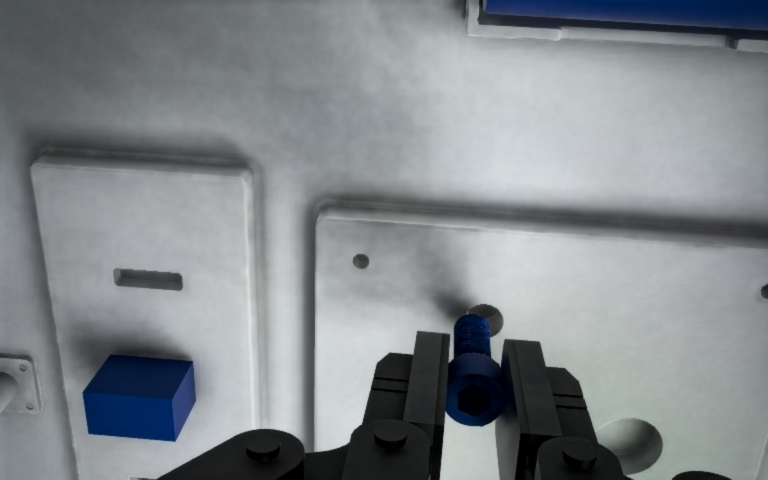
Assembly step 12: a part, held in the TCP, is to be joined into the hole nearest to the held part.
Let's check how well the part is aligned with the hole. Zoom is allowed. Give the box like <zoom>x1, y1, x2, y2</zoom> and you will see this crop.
<zoom>390, 290, 520, 420</zoom>
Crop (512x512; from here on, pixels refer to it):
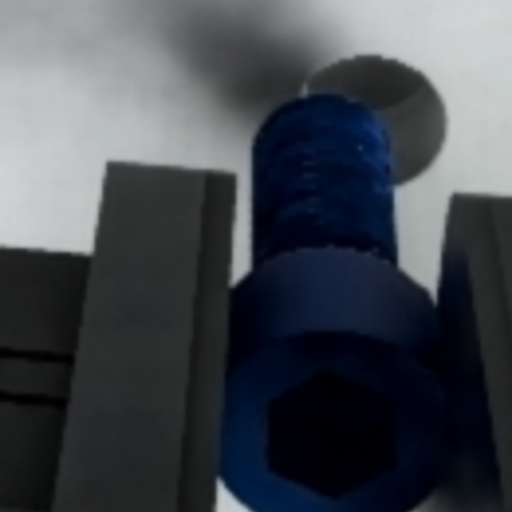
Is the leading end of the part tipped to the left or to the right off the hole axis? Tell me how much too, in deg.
0 degrees
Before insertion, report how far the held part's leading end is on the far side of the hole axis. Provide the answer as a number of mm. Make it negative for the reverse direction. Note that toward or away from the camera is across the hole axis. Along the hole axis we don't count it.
-0.3
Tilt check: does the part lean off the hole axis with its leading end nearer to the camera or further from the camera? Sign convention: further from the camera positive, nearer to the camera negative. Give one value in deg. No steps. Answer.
1
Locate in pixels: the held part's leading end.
(320, 153)
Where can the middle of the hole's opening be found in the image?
(368, 124)
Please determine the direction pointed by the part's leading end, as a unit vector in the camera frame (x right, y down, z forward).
[0.08, -0.40, 0.91]
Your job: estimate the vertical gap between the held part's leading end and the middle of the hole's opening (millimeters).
3.8 mm
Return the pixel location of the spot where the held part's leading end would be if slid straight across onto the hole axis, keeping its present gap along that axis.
(369, 157)
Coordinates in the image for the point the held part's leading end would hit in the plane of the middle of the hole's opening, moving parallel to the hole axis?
(320, 120)
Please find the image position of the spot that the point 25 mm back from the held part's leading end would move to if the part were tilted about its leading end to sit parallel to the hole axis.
(325, 408)
